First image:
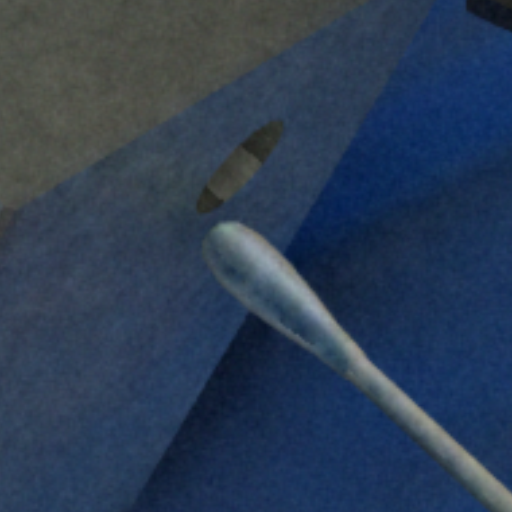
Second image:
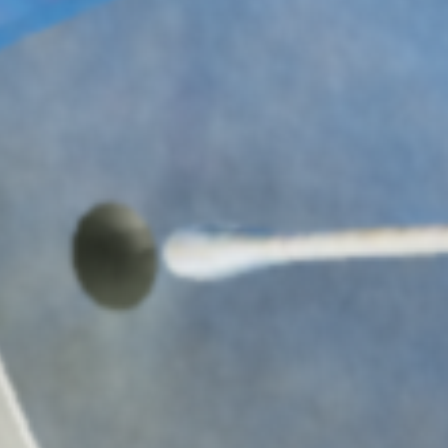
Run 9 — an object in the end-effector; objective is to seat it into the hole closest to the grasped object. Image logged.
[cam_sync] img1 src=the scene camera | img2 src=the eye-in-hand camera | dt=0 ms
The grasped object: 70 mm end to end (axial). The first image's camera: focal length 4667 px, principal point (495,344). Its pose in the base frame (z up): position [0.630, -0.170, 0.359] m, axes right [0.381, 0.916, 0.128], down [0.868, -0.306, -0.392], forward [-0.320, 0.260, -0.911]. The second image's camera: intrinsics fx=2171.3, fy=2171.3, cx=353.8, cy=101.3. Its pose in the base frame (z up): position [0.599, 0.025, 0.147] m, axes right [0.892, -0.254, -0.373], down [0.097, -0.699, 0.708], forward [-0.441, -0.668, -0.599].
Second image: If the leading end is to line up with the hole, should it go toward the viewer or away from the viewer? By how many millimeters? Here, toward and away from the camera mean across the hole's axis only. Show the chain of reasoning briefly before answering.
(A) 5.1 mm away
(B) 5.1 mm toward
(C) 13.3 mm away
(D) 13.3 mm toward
The second image: leading end at (173,252), hole at (115,256)
The first image: leading end at (211,232), hole at (239,167)
Let g be the gap along the axis, d the offset away from the second image's camera, and s the offset downward in the second image
s ≈ 0.8 mm
In the second image it looks 4.7 mm out along the axis: 0.65 g + 0.76 d = 4.7
In the first image it looks 1.7 mm out along the axis: 0.97 g + 0.12 d - 0.22 s = 1.7
Solving: g = 1.3 mm, d = 5.1 mm
=> B

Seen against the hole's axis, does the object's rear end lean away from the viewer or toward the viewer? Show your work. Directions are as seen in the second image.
Leading end at (173,252)
20 mm back along its center line: (338,243)
If it were straight, that would be at (344,212)
The difference has a component of 11.7 px toward the viewer
At about 9.07 px/mm, that's 11.7 / 9.07 = 1.3 mm
Its rear end leans asin(1.3 / 20) = 4° that way, so its leading end points away from the viewer
=> toward

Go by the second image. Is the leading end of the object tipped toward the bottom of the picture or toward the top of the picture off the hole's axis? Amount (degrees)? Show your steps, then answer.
Leading end at (173,252)
20 mm back along its center line: (338,243)
If it were straight, that would be at (344,212)
The difference has a component of 28.6 px toward the bottom of the picture
At about 13.16 px/mm, that's 28.6 / 13.16 = 2.2 mm
Its rear end leans asin(2.2 / 20) = 6° that way, so its leading end points toward the top of the picture
=> up, 6 deg
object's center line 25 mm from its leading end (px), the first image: (454,458)
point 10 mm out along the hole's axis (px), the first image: (339,260)
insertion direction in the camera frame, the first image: [-0.72, -0.67, 0.19]
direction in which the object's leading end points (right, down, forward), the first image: [-0.70, -0.64, 0.31]
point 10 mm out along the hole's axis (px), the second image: (197,237)
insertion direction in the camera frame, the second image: [-0.71, 0.20, 0.68]
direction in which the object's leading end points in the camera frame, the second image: [-0.69, 0.08, 0.72]
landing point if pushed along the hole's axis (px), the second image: (163,254)
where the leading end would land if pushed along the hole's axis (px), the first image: (198,220)

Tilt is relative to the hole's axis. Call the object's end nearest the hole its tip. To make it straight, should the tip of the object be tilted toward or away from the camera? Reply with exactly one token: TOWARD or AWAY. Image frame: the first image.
TOWARD

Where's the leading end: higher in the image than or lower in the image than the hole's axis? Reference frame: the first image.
lower

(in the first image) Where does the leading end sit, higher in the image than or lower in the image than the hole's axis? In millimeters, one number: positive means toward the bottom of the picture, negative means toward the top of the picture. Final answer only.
4.8
